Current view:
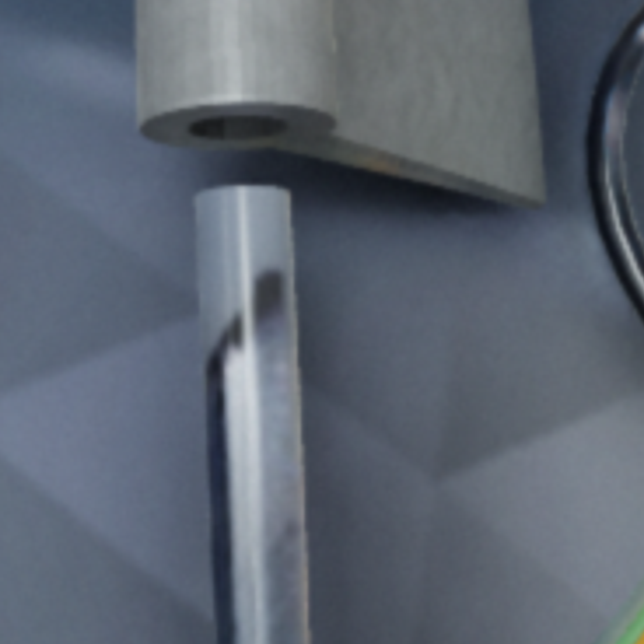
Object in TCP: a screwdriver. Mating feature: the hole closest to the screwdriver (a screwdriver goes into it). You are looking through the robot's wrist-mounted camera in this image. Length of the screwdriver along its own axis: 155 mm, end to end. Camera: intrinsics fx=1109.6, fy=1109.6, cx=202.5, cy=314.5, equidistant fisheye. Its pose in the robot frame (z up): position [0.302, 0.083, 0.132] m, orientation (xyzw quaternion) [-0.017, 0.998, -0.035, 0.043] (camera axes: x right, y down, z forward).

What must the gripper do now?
Move the screwdriver 0.0011 m to the far side. Then push it straight in.

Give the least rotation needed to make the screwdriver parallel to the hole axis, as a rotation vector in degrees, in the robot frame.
[0, 0, -1]

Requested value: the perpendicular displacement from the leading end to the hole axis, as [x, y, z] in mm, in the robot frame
[0.2, 0.0, -1.1]

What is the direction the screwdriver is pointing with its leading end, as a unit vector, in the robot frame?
[0.08, -1.00, -0.01]

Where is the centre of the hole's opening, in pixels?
[238, 128]

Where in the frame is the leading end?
[241, 194]

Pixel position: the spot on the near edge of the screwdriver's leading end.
[241, 185]

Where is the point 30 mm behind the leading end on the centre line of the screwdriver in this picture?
[259, 593]

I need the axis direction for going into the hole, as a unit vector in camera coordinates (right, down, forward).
[-0.03, -1.00, 0.07]

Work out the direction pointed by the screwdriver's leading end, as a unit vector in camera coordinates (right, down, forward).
[-0.04, -1.00, 0.08]

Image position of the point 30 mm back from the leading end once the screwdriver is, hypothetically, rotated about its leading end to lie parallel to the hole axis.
[253, 593]

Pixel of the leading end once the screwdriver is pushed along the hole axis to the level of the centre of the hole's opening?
[239, 124]

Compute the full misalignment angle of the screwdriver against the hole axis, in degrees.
1 degree
